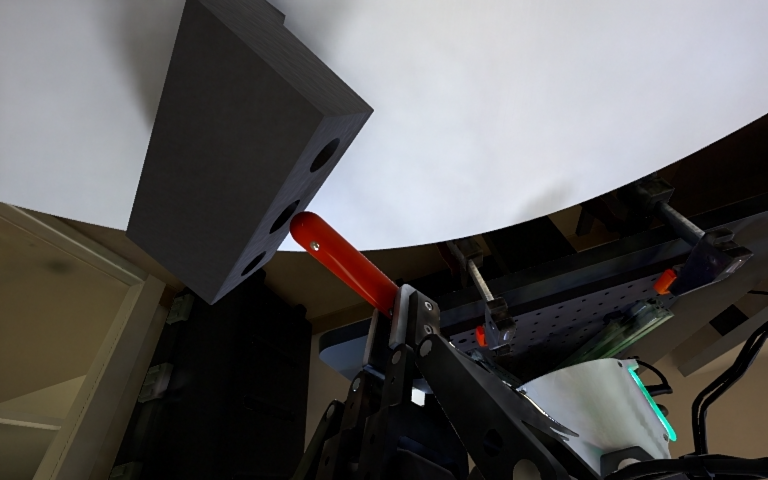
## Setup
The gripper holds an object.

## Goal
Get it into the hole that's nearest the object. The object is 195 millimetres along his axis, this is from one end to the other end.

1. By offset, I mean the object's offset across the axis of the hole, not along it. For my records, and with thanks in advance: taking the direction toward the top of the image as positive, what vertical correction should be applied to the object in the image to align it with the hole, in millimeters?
-2.9 mm
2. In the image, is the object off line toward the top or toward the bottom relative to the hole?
Toward the top
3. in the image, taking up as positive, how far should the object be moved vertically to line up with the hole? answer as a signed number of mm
-2.9 mm
